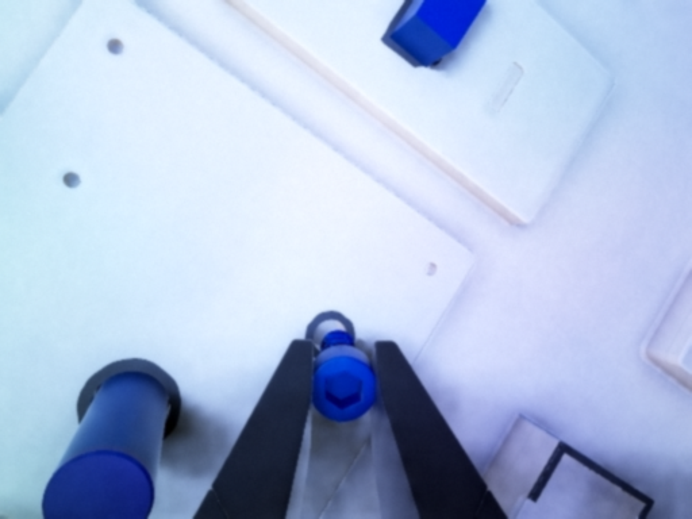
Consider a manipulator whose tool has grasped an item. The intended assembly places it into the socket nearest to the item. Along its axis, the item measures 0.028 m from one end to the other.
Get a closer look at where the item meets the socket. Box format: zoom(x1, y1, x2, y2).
zoom(280, 270, 430, 420)
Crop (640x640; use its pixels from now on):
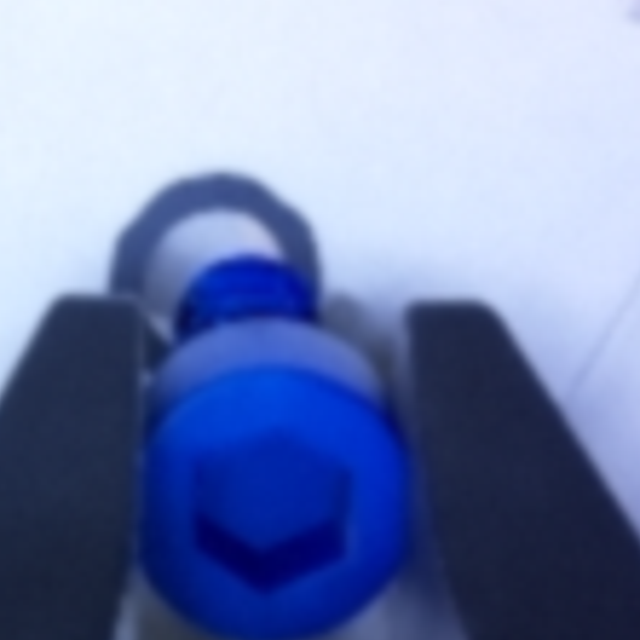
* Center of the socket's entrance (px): [216, 284]
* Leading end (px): [246, 322]
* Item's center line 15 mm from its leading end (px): [258, 410]
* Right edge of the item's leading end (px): [319, 322]
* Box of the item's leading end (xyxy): [173, 251, 319, 393]
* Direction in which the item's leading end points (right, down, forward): [-0.05, -0.12, 0.99]
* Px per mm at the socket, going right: 16.5
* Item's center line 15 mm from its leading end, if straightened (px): [326, 397]
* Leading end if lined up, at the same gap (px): [251, 317]
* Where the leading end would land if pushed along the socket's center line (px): [211, 289]

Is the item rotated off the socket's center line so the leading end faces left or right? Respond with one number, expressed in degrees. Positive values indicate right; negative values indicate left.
+13

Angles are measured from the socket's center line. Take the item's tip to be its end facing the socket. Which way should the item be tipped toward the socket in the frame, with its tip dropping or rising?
dropping

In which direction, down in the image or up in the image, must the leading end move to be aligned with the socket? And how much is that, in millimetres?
0 mm
